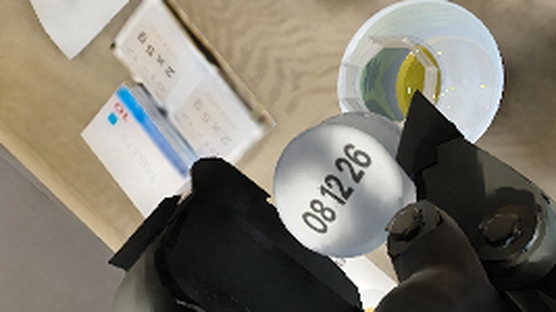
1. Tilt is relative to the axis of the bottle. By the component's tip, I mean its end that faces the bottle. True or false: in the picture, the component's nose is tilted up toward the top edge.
True
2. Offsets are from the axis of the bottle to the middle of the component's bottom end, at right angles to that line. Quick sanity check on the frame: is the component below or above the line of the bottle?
Below
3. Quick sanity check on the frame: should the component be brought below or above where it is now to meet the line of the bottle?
Above
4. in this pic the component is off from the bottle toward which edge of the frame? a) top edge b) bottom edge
b
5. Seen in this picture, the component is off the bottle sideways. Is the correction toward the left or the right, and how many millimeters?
Toward the right, 2 mm
